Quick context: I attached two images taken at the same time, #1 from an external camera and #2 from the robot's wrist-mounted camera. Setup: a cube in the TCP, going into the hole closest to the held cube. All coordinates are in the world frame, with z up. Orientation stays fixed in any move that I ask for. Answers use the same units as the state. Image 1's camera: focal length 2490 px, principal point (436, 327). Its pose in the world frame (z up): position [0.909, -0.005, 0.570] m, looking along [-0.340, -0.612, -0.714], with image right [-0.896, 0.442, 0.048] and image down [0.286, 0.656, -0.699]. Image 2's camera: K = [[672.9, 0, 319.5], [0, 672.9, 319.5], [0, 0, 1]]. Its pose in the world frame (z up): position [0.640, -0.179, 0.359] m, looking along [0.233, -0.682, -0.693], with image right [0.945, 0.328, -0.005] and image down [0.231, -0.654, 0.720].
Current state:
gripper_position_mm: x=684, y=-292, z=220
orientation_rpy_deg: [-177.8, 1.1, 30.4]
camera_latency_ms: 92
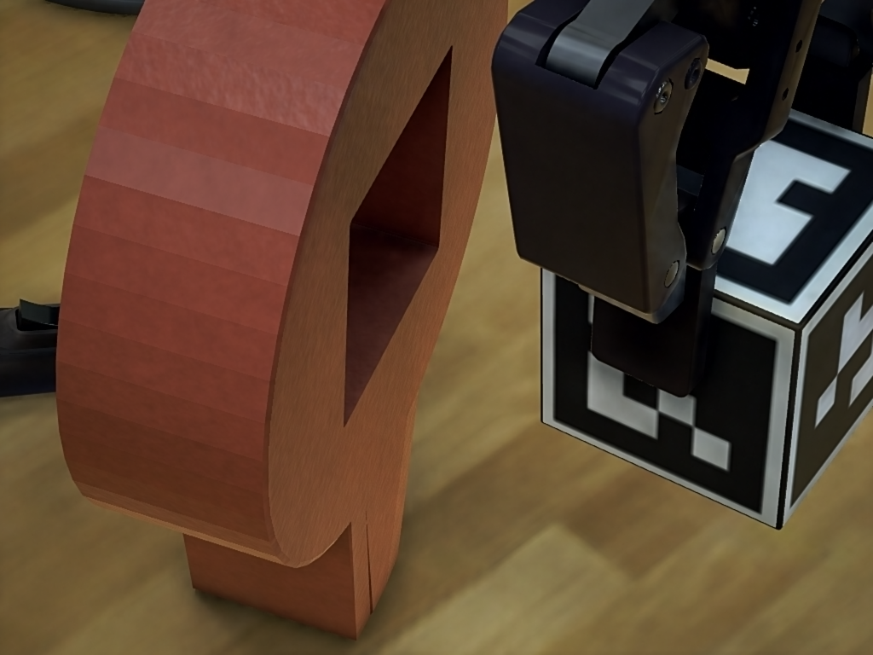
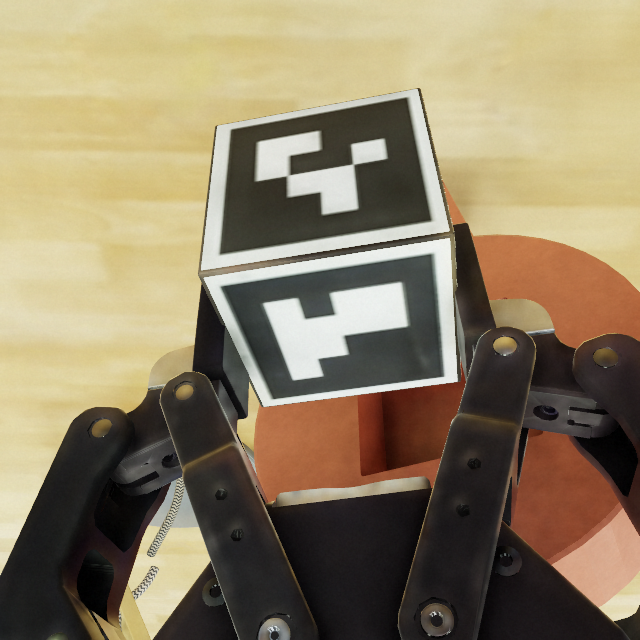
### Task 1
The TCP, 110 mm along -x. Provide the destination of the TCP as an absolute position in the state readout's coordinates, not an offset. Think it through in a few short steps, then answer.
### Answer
Now at x=684, y=-292, z=220
Move by x=-110, y=0, z=0
x: 684 - 110 = 574
y: -292 + 0 = -292
z: 220 + 0 = 220
Answer: x=574, y=-292, z=220

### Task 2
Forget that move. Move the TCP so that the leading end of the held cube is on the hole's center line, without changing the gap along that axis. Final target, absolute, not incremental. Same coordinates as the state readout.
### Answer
x=694, y=-283, z=219
